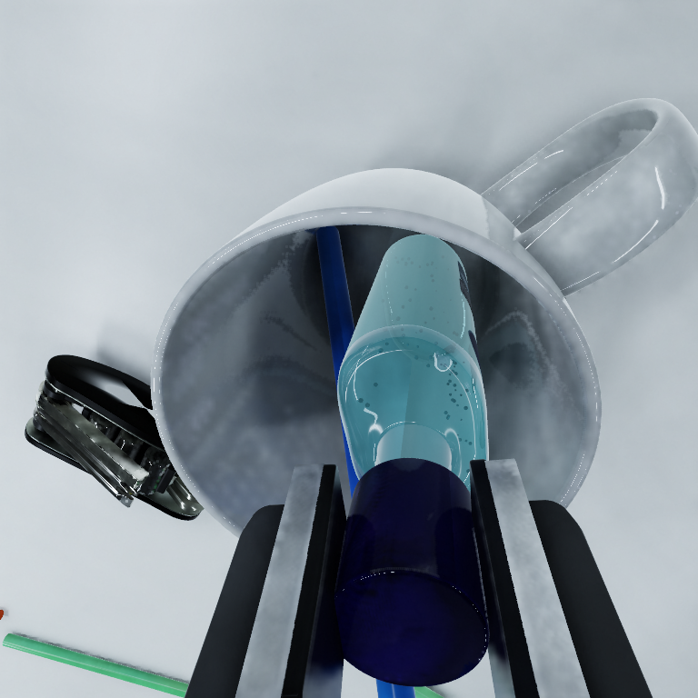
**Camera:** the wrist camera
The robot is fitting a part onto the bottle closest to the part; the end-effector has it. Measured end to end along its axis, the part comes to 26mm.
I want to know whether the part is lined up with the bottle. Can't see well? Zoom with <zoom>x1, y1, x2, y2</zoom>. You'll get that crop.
<zoom>200, 328, 570, 698</zoom>
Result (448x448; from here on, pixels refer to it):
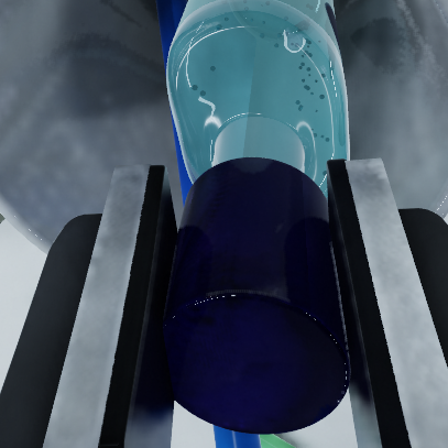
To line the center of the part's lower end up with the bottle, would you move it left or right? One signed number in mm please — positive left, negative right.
0.4
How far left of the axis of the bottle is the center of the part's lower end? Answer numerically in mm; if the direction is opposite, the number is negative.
-0.4
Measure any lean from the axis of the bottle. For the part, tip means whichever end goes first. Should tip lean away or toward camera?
toward
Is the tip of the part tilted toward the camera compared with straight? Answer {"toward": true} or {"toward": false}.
{"toward": false}
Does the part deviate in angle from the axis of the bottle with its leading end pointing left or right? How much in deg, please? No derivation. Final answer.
left, 1°
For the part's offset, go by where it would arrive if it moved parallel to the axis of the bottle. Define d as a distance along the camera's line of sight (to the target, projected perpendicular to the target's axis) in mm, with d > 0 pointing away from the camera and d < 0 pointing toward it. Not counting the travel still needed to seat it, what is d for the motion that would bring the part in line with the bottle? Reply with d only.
-1.9
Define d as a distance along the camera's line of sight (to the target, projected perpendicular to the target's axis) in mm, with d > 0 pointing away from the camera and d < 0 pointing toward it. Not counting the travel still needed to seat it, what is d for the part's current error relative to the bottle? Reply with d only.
1.9
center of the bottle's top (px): [259, 154]
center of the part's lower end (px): [256, 216]
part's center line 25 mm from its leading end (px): [249, 360]
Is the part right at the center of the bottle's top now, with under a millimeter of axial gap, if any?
no
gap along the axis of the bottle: 12.6 mm
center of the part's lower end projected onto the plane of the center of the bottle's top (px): [261, 163]
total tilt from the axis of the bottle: 4°
